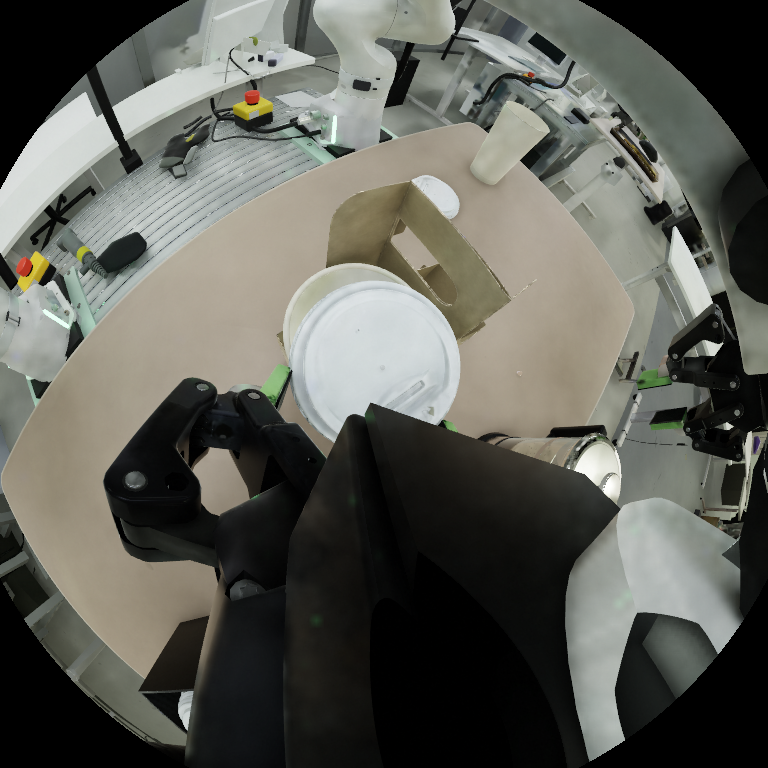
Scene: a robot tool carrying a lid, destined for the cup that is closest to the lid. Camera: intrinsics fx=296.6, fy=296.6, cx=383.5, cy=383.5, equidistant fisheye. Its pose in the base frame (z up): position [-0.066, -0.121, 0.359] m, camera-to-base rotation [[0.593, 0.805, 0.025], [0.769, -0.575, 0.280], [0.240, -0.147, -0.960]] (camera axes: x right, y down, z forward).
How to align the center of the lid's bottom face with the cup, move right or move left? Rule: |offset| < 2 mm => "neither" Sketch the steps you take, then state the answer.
Lower end at [377, 367], cup at [361, 329]
Gap along the axis ≈ 10.1 mm
Pushed straight on, it lands at [373, 370]
Its miss has a component of 12.7 px right
Scale that way ≈ 1.75 px/mm
Offset = 12.7 / 1.75 = 7.3 mm
Answer: left

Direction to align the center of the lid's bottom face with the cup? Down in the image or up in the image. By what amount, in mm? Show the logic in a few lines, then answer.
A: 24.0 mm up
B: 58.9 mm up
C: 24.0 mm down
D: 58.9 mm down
Lower end at [377, 367], cup at [361, 329]
Gap along the axis ≈ 10.1 mm
Pushed straight on, it lands at [373, 370]
Its miss has a component of 41.0 px down in the image
Scale that way ≈ 1.71 px/mm
Offset = 41.0 / 1.71 = 24.0 mm
Answer: A

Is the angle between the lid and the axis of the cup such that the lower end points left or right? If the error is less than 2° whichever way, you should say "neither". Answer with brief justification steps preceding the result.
Lower end at [377, 367]
10 mm back along its center line: [382, 367]
If it were straight, that would be at [382, 363]
The difference has a component of 0.1 px left
At about 1.98 px/mm, that's 0.1 / 1.98 = 0.1 mm
Its top leans asin(0.1 / 10) = 1° that way, so its lower end points right
Answer: neither

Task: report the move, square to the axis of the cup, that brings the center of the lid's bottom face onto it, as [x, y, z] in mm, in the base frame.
[-23.4, 8.9, 0.0]

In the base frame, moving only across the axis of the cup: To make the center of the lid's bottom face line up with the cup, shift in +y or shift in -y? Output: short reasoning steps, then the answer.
Move right ≈ -7.3 mm, along [0.61, 0.79, 0.00]
Move down in the image ≈ -23.9 mm, along [0.79, -0.61, 0.00]
y: -7.3 × 0.79 + -23.9 × -0.61 = 8.8 mm
Answer: +y

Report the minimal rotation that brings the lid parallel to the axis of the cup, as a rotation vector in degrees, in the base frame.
[-8, -9, 0]

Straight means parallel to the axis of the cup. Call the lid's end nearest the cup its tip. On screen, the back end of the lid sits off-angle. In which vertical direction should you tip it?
Up

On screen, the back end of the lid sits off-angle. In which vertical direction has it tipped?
Down

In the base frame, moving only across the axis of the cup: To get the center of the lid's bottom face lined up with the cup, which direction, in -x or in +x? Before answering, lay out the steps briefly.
Move right ≈ -7.3 mm, along [0.61, 0.79, 0.00]
Move down in the image ≈ -23.9 mm, along [0.79, -0.61, 0.00]
x: -7.3 × 0.61 + -23.9 × 0.79 = -23.3 mm
Answer: -x
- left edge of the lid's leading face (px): [288, 363]
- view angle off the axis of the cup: 21°
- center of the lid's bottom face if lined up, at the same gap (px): [365, 323]
